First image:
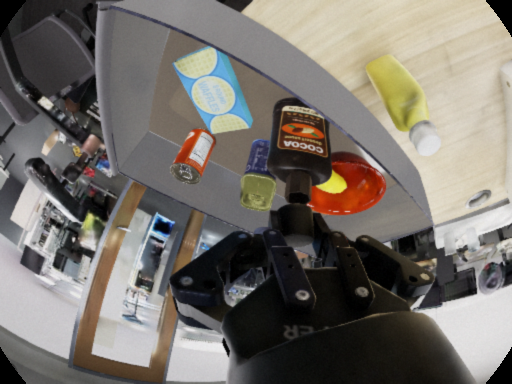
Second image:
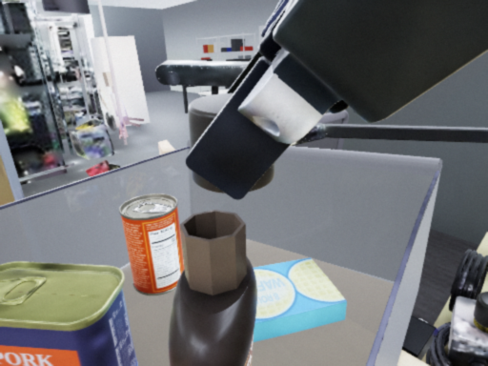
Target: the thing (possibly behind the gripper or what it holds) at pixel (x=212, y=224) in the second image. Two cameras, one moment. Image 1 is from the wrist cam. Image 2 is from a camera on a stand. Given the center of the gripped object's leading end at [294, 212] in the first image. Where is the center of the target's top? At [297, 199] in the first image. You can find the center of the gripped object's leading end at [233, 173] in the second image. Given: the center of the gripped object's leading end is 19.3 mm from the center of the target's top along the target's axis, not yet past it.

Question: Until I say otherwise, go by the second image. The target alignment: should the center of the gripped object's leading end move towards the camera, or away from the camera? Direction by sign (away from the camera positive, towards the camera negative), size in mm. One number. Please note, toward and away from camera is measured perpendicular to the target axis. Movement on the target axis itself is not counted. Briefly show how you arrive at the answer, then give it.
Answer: The second image: leading end at [233, 173], target at [212, 224]
The first image: leading end at [294, 212], target at [297, 199]
Let g be the gap along the axis, d the offset away from the second image's camera, and s the offset to the right in the second image
s ≈ 9.0 mm
In the second image it looks 17.8 mm out along the axis: 0.88 g + 0.48 d - 0.02 s = 17.8
In the first image it looks -2.1 mm across the axis (right is positive): -1.0 d = -2.1
Solving: g = 19.3 mm, d = 2.1 mm
Answer: -2.1
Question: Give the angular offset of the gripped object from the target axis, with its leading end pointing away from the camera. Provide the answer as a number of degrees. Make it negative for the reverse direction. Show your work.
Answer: If it were straight, the gripped object would be seen about 70° from end-on
It's seen about 64° from end-on
Its back end leans 70 - 64 = 6° towards the camera, so its leading end points away from the camera
Answer: 6
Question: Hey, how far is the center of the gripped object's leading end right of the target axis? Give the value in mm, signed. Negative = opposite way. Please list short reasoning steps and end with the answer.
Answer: Leading end at [233, 173], target at [212, 224]
Gap along the axis ≈ 19.3 mm
Pushed straight on, it lands at [235, 219]
Its miss has a component of 23.2 px right
Scale that way ≈ 2.58 px/mm
Offset = 23.2 / 2.58 = 9.0 mm
Answer: 9.0
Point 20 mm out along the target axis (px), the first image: [296, 218]
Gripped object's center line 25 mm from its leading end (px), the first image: [295, 240]
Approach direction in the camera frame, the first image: [0.17, -0.82, 0.54]
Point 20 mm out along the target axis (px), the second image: [208, 175]
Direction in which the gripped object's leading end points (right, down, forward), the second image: [0.01, 0.88, 0.47]
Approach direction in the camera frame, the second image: [0.03, 0.93, 0.37]
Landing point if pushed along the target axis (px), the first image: [296, 193]
